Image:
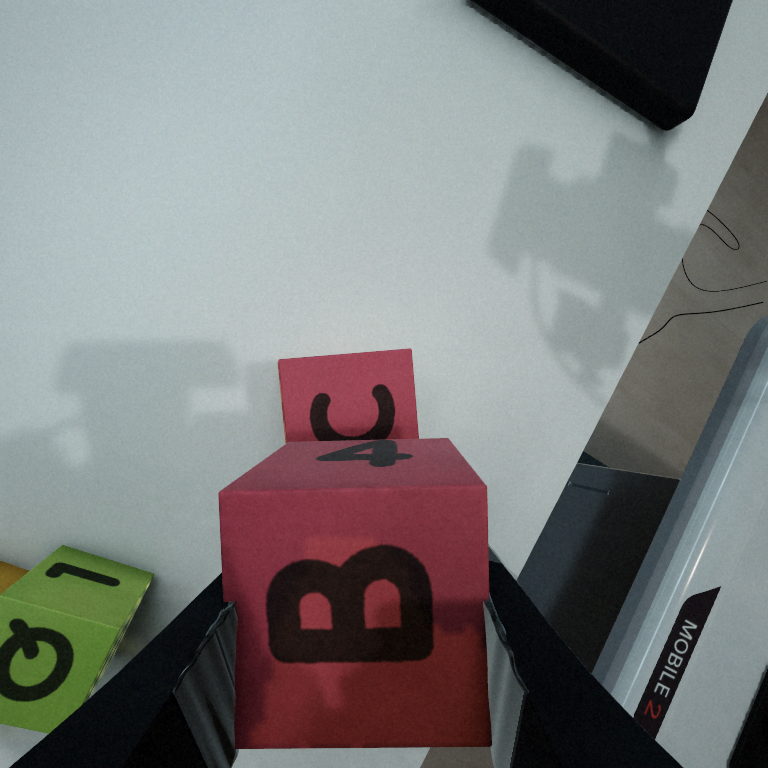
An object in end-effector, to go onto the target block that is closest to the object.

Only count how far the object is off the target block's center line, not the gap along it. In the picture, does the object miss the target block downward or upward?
It misses downward in the picture.
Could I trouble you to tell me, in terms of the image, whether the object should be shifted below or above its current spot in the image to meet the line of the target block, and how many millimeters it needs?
Above, 27.5 mm
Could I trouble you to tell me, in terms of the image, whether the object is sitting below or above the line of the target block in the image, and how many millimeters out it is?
Below, 27.5 mm
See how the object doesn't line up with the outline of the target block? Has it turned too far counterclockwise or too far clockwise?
clockwise
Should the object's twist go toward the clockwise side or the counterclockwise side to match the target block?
counterclockwise
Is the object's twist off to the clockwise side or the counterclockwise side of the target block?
clockwise
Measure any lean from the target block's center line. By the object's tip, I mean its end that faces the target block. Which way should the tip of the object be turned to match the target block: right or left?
Left
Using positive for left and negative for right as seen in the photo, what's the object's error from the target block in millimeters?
-0.7 mm
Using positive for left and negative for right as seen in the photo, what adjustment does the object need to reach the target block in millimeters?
+0.7 mm
